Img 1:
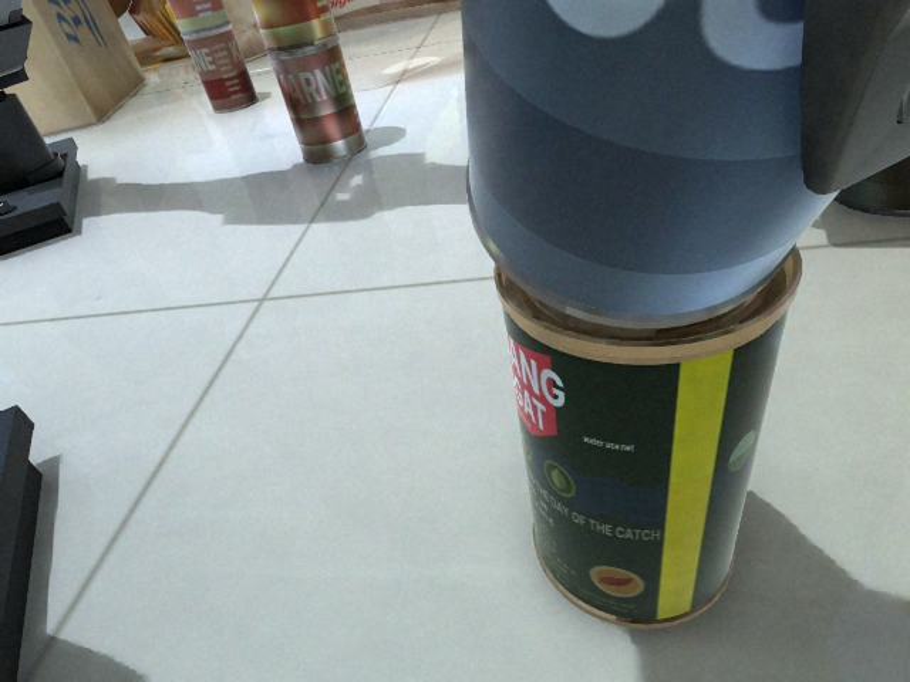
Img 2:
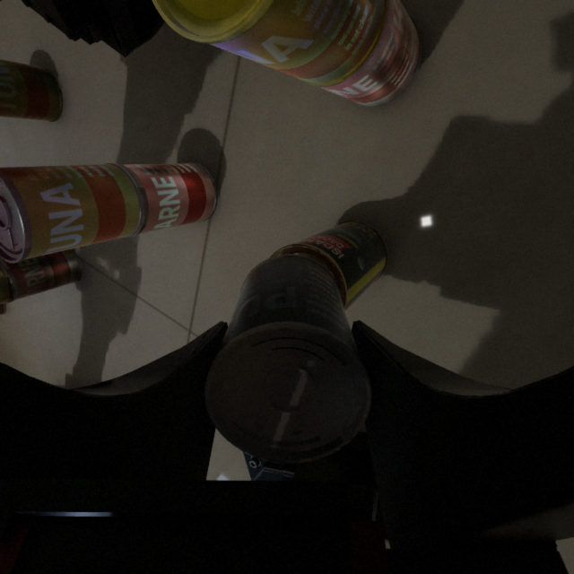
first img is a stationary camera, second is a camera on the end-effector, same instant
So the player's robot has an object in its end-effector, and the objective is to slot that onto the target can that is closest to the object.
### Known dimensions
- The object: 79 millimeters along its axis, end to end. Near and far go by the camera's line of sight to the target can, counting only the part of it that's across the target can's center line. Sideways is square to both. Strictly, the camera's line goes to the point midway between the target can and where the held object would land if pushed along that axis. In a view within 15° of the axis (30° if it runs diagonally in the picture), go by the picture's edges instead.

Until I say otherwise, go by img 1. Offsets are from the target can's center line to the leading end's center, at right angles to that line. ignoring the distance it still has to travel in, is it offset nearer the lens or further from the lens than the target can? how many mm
nearer the lens, 1.5 mm
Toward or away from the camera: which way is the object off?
Toward the camera
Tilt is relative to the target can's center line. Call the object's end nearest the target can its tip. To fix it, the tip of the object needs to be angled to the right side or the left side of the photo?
It needs to be angled to the right side.
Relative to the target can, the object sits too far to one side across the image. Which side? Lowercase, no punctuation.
left
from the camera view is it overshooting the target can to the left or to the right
to the left
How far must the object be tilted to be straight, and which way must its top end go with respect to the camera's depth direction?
26 degrees, top end away from the camera
